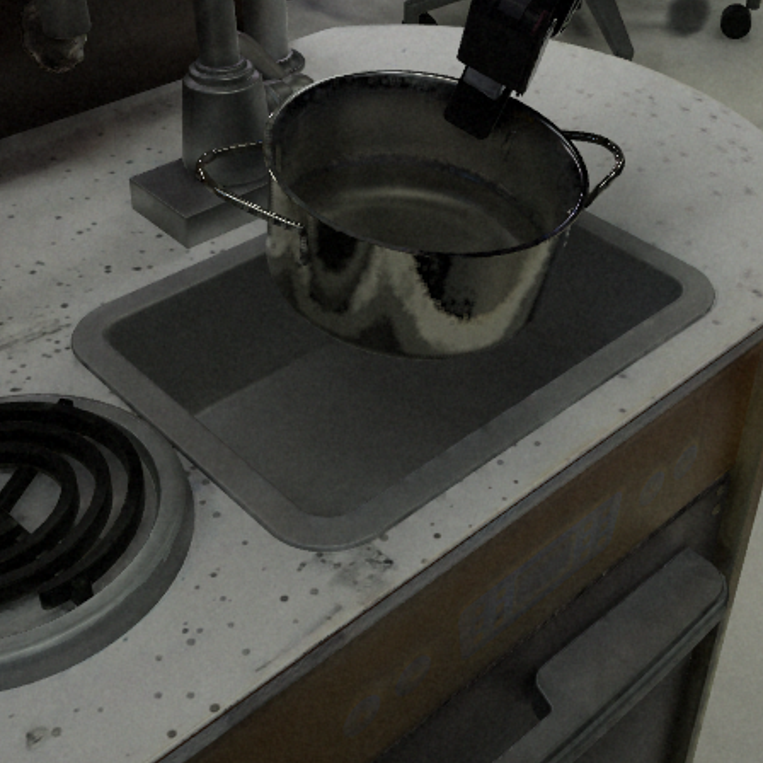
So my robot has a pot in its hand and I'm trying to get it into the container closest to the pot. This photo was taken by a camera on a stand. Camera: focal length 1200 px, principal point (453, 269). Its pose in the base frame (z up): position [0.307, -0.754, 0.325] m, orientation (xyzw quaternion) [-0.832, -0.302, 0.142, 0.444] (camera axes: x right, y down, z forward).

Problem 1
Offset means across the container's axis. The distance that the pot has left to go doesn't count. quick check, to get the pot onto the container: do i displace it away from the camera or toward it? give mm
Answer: away from the camera, 21.9 mm
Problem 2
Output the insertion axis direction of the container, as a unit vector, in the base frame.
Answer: [0.00, 0.00, -1.00]
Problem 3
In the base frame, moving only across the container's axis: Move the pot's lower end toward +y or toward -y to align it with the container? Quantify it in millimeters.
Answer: 16.9 mm +y
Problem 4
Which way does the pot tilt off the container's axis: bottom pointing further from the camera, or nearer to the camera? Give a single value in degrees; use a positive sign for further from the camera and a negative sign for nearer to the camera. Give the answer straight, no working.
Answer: +4
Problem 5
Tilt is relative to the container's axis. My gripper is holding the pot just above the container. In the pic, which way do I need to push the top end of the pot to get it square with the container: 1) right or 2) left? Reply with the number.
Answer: 2
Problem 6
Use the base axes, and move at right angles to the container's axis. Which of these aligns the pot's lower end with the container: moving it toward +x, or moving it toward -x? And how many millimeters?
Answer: 14.0 mm -x
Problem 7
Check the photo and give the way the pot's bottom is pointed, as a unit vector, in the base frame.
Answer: [-0.15, -0.02, -0.99]
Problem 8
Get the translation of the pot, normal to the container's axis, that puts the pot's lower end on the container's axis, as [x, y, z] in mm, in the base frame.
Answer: [-14.0, 16.9, 0.0]
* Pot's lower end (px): (406, 275)
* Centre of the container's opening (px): (406, 307)
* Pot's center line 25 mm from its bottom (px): (414, 228)
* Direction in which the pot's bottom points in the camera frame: [-0.16, 0.77, 0.62]
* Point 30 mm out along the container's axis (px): (407, 252)
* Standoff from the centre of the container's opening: 33.2 mm
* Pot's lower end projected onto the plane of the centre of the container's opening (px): (405, 337)
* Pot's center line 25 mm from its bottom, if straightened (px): (407, 225)
